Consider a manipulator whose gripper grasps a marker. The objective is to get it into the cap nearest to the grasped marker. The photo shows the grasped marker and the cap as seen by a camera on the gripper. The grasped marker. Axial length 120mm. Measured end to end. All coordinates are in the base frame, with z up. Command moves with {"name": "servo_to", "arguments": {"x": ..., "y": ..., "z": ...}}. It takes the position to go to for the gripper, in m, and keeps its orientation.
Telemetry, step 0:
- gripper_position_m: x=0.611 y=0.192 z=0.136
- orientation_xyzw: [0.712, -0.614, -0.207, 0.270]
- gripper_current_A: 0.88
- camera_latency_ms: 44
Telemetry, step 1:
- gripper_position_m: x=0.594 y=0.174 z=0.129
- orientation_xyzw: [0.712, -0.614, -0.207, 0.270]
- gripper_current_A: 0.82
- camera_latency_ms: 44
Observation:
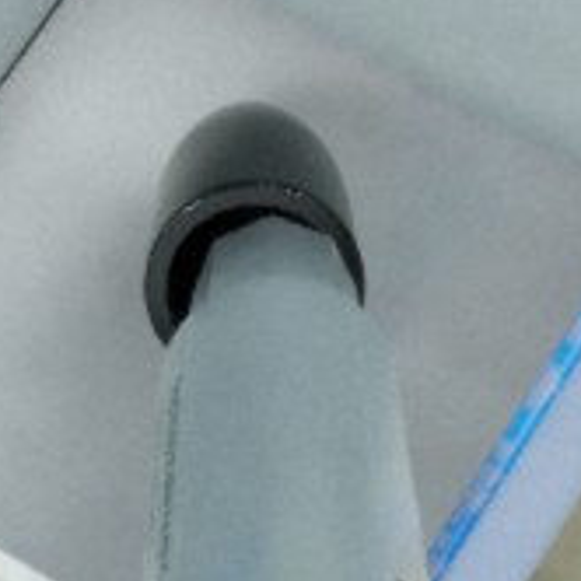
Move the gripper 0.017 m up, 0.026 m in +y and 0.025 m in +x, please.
{"name": "servo_to", "arguments": {"x": 0.619, "y": 0.200, "z": 0.146}}
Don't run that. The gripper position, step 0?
x=0.611 y=0.192 z=0.136
